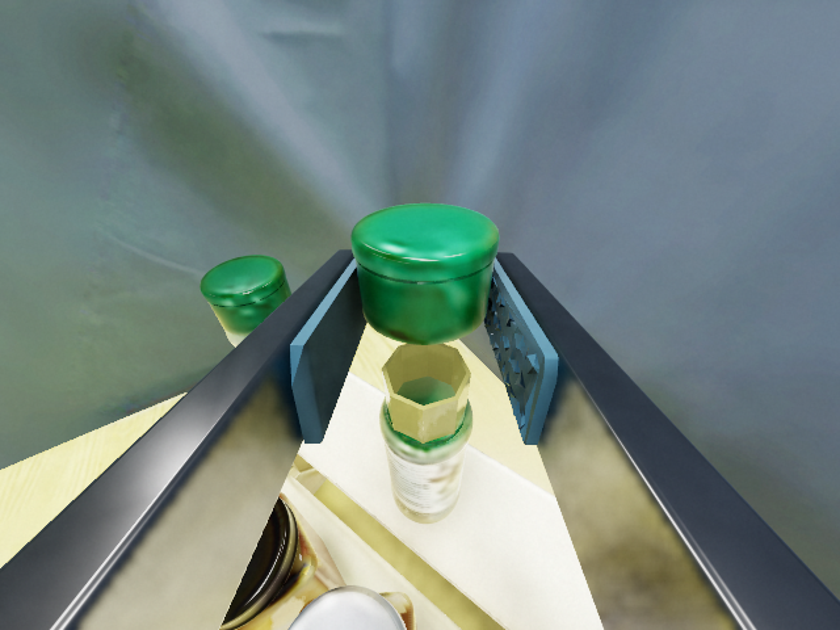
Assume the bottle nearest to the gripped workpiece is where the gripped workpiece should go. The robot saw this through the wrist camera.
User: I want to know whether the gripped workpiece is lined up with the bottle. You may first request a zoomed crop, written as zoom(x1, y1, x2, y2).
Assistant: zoom(250, 210, 550, 510)
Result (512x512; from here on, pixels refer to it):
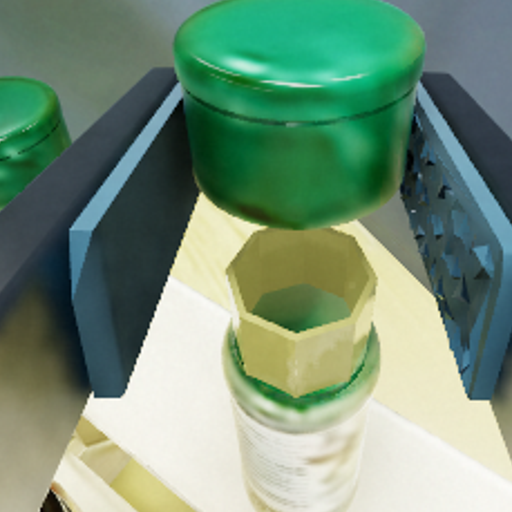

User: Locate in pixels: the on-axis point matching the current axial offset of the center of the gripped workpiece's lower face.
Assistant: x=299, y=176

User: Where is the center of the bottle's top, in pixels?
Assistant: x=300, y=273

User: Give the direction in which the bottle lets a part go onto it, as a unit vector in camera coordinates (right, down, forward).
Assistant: [0.02, 0.75, 0.66]

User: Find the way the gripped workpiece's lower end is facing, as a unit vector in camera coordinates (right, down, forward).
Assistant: [0.01, 0.79, 0.61]

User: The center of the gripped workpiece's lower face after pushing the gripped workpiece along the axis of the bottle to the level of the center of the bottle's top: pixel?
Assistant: x=299, y=258

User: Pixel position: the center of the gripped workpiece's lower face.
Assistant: x=298, y=161

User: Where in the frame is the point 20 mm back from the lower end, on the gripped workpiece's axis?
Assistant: x=298, y=46

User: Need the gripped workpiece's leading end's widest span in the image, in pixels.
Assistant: 211 px

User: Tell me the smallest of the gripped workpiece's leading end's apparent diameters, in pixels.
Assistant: 123 px

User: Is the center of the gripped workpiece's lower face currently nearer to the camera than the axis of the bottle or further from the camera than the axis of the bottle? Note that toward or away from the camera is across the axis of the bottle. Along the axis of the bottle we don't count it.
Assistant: further

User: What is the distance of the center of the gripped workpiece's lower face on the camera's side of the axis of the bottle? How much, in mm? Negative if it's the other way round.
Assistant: -3.8
